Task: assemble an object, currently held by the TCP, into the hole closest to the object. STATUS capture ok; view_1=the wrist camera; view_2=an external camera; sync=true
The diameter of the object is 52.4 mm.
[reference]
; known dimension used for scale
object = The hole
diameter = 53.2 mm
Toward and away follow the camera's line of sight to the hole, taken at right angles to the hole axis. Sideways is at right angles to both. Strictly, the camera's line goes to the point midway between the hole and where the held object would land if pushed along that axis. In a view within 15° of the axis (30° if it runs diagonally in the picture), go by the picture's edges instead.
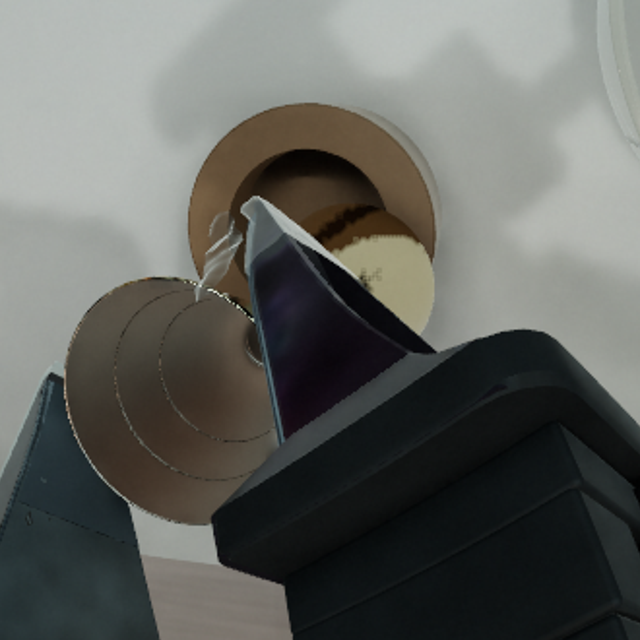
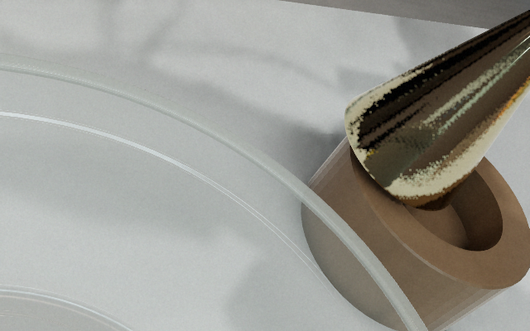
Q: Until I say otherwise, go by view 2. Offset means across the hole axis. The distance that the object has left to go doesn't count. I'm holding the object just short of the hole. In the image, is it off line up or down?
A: up
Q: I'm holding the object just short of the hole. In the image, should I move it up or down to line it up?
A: down
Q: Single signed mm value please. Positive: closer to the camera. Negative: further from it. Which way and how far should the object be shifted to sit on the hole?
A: -6.1
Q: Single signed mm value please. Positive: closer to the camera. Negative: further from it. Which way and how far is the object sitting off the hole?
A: 6.1
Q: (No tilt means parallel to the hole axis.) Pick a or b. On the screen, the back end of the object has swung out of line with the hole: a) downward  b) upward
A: a
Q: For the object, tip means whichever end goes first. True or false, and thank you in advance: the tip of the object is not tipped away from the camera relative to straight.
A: True
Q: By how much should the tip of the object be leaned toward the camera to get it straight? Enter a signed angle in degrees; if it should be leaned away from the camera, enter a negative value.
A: -2.0°
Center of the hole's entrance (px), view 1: (306, 232)
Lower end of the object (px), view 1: (352, 286)
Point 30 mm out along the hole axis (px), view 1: (283, 249)
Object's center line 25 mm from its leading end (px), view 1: (331, 300)
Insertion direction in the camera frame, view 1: [0.35, -0.23, 0.91]
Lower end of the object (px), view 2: (400, 150)
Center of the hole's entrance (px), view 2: (444, 189)
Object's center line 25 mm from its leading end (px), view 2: (449, 108)
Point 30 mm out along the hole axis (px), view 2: (501, 137)
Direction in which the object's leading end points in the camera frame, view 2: [-0.52, 0.55, 0.65]
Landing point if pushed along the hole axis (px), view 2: (396, 155)
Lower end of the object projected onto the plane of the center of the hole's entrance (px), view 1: (354, 284)
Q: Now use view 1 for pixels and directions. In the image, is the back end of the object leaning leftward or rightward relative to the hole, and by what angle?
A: Leftward, 4.3°
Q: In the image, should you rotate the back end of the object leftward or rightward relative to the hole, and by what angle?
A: Rightward, 4.3°
